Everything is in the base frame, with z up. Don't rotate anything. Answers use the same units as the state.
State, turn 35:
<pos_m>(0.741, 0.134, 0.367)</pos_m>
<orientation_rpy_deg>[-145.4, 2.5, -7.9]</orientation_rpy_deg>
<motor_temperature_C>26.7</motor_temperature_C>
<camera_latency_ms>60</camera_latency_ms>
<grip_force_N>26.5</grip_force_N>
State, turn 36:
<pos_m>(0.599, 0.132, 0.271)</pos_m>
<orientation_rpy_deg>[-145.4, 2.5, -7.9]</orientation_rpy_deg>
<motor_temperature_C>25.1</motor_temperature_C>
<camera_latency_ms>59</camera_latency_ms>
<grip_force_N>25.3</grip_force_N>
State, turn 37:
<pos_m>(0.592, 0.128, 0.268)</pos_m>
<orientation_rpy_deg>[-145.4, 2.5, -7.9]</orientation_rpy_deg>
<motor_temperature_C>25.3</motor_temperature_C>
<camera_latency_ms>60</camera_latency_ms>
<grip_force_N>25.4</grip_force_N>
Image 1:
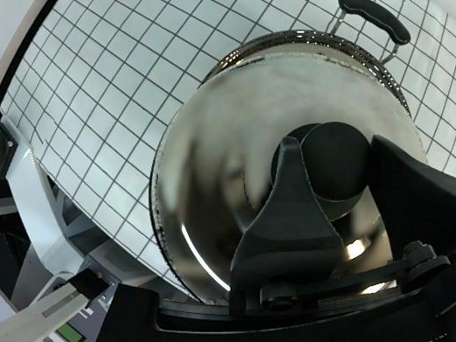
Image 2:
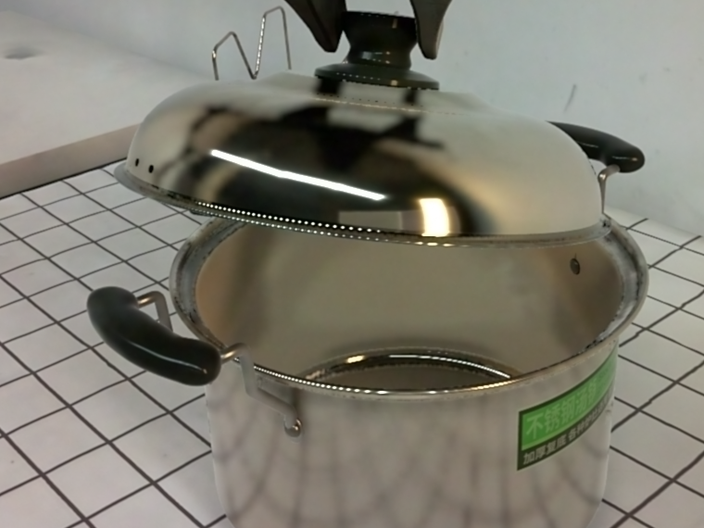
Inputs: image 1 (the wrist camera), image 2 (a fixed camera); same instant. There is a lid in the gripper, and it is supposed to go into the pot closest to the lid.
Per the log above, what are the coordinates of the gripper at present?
(0.592, 0.128, 0.268)
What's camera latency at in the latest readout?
60 ms
